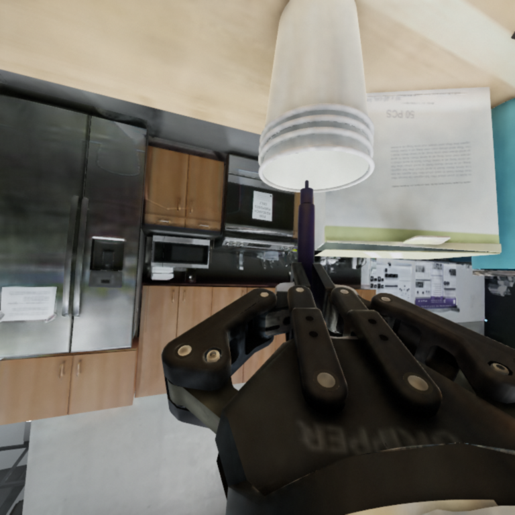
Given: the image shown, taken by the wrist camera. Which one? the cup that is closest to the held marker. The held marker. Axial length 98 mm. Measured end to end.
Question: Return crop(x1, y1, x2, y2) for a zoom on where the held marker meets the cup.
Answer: crop(200, 70, 440, 310)
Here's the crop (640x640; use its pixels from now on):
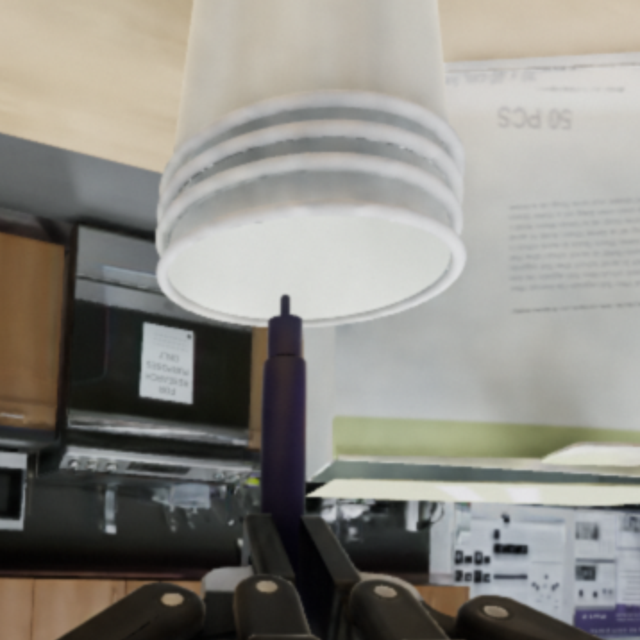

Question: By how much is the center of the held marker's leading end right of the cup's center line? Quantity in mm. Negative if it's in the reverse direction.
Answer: -4.5

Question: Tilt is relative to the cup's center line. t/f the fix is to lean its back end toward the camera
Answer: false

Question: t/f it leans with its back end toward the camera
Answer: true

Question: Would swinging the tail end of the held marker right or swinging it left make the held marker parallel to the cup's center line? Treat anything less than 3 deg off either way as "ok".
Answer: ok
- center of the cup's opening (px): x=302, y=282
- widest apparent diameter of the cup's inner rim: 285 px
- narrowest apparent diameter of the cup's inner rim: 110 px
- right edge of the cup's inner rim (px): x=449, y=274
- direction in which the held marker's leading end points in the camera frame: [0.03, -0.99, 0.10]
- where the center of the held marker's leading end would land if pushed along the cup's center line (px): x=285, y=282
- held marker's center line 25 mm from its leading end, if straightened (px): x=283, y=385
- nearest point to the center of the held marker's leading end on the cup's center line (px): x=302, y=294
